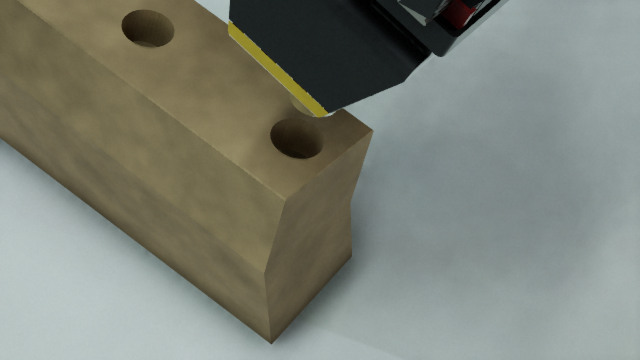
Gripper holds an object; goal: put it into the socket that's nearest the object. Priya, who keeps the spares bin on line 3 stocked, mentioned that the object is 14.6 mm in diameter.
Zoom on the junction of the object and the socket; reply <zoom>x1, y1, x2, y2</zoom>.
<zoom>240, 70, 360, 190</zoom>
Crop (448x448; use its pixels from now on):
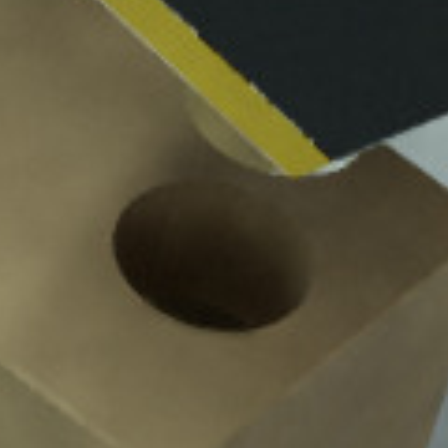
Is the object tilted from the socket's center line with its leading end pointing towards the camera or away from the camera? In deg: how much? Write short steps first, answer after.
If it were straight, the object would be seen about 46° from end-on
It's seen about 46° from end-on
Its rear end leans 46 - 46 = 0°
=> 0°
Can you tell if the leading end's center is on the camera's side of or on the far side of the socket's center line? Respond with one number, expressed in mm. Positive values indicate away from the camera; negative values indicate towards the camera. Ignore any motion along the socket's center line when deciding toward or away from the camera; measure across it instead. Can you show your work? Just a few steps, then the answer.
Leading end at x=278, y=110, socket at x=213, y=255
Gap along the axis ≈ 9.0 mm
Pushed straight in, it lands at x=254, y=192
Its miss has a component of 71.8 px away from the camera
Scale that way ≈ 9.45 px/mm
Offset = 71.8 / 9.45 = 7.6 mm
=> 7.6
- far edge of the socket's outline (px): x=234, y=185
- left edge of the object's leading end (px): x=184, y=82
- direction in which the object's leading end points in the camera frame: [-0.21, 0.67, 0.71]
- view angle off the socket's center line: 45°
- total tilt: 1°
